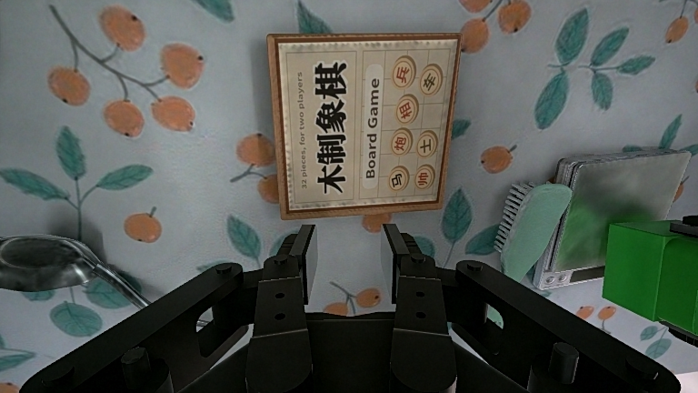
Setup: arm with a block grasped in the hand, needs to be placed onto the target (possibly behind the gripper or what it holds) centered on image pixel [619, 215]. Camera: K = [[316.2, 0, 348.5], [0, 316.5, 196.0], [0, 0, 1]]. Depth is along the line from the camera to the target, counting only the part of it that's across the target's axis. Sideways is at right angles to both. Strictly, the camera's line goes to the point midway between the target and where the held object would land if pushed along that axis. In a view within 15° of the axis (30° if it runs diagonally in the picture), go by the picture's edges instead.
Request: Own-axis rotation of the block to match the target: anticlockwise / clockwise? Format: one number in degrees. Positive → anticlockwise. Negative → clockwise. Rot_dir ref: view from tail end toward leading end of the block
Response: 4.8

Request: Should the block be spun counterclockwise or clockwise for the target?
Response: Counterclockwise
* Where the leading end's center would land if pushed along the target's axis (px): [621, 249]
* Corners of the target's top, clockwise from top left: [577, 164], [694, 150], [653, 256], [551, 274]
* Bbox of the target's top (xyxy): [551, 150, 694, 274]
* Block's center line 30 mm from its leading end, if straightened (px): [679, 281]
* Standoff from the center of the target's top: 14.5 mm

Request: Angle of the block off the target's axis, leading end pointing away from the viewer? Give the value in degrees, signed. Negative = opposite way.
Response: 6.8

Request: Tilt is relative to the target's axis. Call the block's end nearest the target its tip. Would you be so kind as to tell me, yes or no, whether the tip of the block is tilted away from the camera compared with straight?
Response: Yes
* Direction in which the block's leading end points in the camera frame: [-0.16, -0.14, 0.98]

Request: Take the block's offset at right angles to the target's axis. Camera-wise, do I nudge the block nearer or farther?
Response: nearer

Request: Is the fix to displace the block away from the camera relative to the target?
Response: No

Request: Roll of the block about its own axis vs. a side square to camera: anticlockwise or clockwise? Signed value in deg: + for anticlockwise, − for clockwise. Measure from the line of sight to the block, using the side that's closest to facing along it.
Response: 18.6

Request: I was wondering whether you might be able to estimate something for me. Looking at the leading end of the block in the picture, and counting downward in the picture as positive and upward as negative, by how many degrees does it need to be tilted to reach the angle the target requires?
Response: -12.5°

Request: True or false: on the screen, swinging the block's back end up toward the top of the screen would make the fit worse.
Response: True
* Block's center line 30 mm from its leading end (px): [682, 272]
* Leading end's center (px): [638, 258]
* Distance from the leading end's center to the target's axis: 36.6 mm
